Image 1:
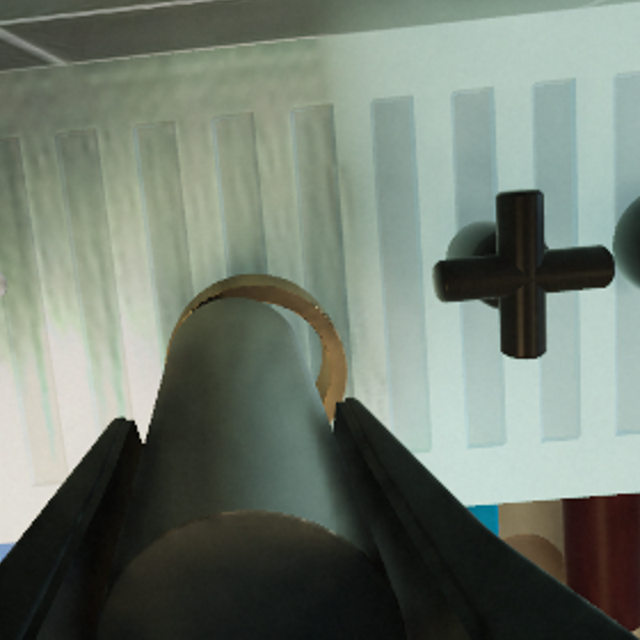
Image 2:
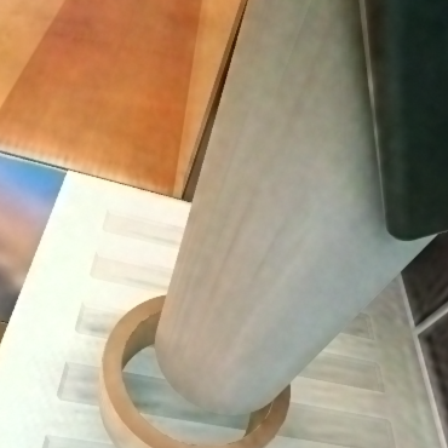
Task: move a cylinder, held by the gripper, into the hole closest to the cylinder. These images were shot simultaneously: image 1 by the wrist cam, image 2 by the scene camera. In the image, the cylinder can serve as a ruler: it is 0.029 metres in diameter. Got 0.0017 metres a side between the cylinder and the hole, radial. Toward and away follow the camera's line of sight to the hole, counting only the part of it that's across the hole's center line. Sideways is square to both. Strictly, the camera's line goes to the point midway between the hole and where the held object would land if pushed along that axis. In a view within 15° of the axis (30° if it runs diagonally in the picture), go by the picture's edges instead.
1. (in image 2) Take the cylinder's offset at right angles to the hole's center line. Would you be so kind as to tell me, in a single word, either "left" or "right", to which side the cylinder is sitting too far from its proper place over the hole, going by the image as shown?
right

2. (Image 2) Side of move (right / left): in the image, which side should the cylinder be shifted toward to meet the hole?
Left

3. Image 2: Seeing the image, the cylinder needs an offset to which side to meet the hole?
The left

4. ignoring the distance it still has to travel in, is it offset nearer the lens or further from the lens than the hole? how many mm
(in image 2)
further from the lens, 5.4 mm

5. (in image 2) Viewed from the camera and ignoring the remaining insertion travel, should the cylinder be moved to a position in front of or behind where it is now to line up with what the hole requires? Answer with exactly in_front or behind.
in_front

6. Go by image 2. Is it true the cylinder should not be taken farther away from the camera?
Yes
